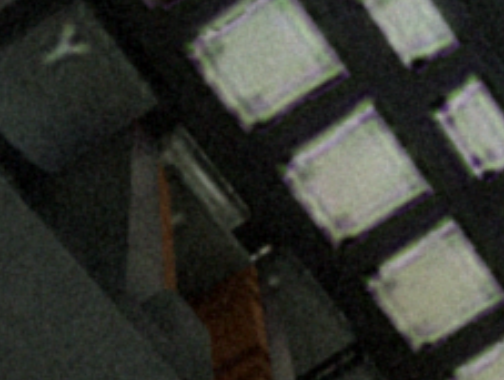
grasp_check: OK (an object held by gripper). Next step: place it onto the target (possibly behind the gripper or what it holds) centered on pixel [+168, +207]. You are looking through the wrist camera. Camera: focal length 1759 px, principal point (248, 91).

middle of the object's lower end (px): (156, 247)
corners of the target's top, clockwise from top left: (81, 198), (183, 129), (252, 216), (153, 281)
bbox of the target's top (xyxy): [81, 129, 252, 281]
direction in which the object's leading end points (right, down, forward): [-0.07, -0.46, 0.89]
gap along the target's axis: 2.6 mm
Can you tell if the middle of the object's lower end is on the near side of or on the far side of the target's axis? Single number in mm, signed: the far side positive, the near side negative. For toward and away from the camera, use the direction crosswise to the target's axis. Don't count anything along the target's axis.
2.9
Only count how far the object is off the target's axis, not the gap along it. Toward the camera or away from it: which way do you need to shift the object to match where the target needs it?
Toward
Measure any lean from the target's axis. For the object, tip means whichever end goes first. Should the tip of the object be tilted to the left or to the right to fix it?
The tip should be tilted to the left.
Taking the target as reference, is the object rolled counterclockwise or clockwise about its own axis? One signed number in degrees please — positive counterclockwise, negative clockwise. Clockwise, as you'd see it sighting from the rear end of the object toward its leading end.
1
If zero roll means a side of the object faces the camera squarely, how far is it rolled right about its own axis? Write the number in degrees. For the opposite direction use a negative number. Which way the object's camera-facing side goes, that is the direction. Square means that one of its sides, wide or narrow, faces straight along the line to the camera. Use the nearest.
-33
